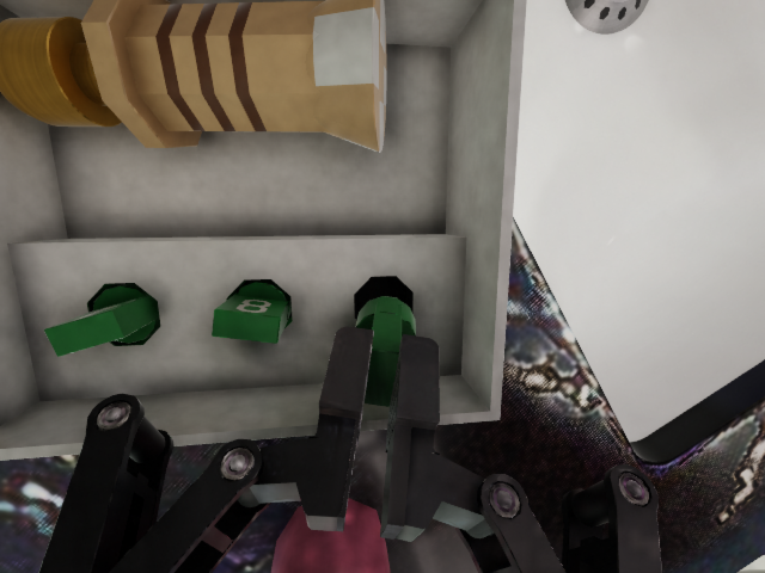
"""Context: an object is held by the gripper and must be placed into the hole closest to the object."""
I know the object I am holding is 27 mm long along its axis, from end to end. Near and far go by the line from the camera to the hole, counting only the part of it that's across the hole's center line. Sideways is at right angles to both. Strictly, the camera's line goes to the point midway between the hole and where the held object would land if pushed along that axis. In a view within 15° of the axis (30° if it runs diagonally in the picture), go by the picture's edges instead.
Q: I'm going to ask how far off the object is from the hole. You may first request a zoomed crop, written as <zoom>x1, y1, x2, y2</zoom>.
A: <zoom>320, 250, 490, 420</zoom>
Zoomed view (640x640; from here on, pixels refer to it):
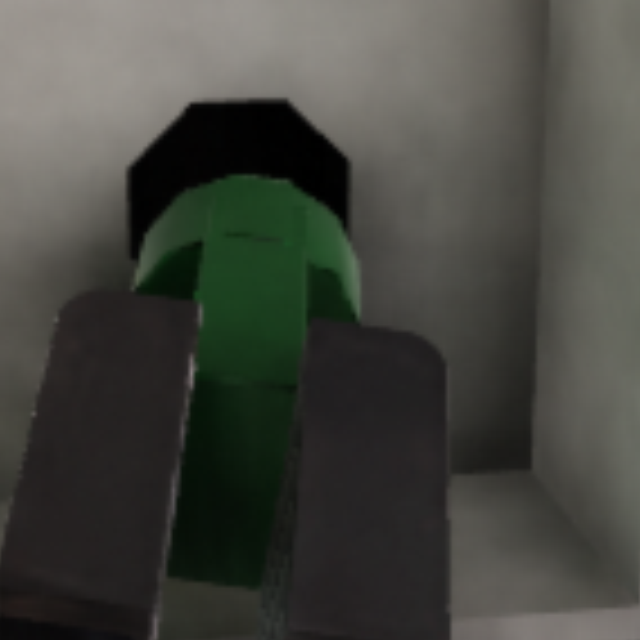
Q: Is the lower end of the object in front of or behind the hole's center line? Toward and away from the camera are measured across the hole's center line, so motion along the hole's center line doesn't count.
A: behind
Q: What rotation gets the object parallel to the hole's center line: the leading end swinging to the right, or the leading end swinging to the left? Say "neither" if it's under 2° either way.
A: left
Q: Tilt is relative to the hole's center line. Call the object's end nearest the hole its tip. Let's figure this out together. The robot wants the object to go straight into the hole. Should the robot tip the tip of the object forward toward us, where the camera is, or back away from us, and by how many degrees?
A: Back away from us, 8 degrees.
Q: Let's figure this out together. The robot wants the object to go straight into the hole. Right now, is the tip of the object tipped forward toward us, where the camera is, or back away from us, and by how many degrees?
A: Forward toward us, 8 degrees.
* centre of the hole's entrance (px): [240, 210]
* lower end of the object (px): [249, 256]
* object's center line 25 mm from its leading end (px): [229, 466]
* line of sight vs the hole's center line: 16°
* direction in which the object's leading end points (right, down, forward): [0.06, -0.43, 0.90]
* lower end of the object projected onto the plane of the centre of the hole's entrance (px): [242, 241]
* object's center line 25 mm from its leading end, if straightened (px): [308, 373]
